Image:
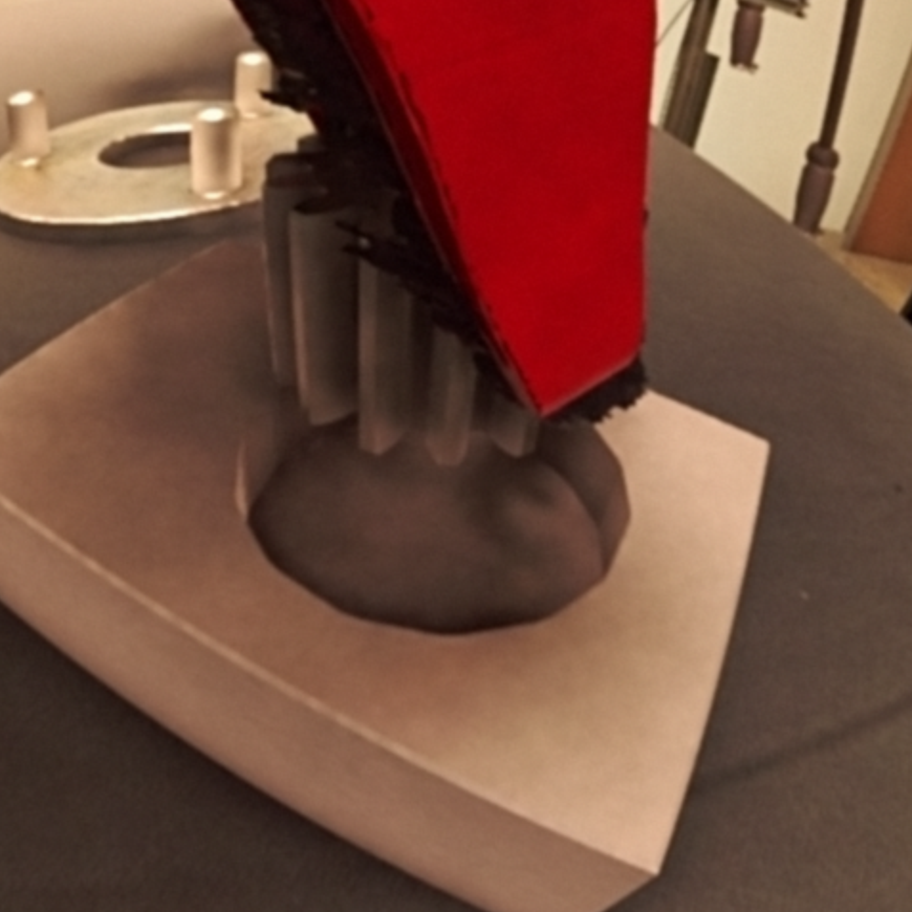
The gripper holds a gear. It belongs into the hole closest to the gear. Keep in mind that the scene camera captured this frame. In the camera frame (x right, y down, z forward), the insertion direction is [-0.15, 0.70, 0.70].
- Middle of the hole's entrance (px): [437, 466]
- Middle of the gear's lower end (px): [440, 352]
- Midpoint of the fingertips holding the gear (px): [490, 269]
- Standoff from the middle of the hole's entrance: 2.5 mm
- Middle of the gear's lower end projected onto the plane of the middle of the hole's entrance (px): [437, 368]
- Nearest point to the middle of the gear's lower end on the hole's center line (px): [439, 449]
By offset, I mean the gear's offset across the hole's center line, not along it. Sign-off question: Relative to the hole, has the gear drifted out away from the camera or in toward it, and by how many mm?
Out away from the camera, 18.8 mm
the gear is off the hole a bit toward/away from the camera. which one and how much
away, 18.8 mm
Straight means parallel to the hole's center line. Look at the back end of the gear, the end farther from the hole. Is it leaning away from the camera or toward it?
Toward it
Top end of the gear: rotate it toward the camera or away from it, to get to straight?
Away
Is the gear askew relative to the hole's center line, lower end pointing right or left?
Right
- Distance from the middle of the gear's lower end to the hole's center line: 18.9 mm
